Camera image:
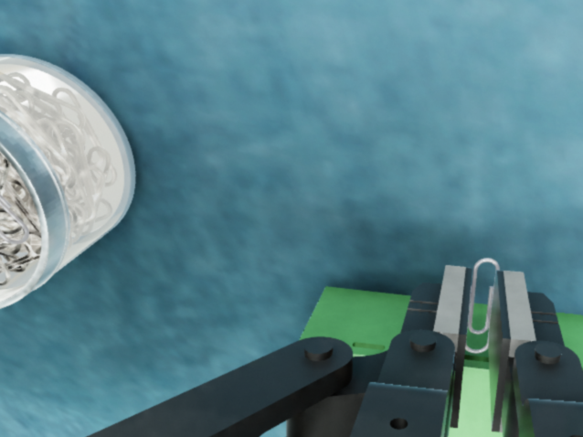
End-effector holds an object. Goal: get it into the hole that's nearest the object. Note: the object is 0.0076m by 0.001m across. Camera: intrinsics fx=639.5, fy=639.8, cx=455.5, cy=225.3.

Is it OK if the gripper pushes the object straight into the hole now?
No. Turn the object 8° clockwise, as seen from its back end. Then push it straight in.

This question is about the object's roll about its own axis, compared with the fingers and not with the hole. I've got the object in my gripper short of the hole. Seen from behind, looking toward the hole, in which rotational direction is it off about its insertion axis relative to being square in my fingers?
Counter-clockwise

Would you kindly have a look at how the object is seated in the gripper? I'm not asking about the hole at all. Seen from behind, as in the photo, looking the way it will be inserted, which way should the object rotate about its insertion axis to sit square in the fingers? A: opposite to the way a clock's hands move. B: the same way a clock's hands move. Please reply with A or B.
B
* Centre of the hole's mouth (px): (475, 358)
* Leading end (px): (475, 353)
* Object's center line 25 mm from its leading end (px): (484, 271)
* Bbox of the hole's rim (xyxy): [458, 353, 491, 362]
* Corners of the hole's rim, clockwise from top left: (459, 353), (491, 357), (491, 362), (458, 358)
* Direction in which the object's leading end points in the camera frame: [-0.07, 0.90, 0.44]
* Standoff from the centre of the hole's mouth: 1.5 mm
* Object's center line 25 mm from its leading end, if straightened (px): (485, 271)
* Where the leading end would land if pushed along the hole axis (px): (474, 357)
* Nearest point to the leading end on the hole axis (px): (475, 353)
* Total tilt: 1°
